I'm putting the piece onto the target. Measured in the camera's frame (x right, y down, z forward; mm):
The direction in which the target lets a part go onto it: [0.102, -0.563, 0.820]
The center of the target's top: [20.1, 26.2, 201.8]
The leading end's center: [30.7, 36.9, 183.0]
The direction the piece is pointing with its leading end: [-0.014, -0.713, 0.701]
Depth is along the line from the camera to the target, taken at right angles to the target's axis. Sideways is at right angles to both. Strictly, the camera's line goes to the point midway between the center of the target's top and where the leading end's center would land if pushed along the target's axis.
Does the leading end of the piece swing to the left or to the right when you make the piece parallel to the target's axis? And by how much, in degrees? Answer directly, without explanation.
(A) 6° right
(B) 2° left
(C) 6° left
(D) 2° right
A
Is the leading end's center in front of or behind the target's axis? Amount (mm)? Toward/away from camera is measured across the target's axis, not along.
in front, 0.9 mm
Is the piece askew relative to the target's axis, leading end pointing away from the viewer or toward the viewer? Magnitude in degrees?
toward, 12°
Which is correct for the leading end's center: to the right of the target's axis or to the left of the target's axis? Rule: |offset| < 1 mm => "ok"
right
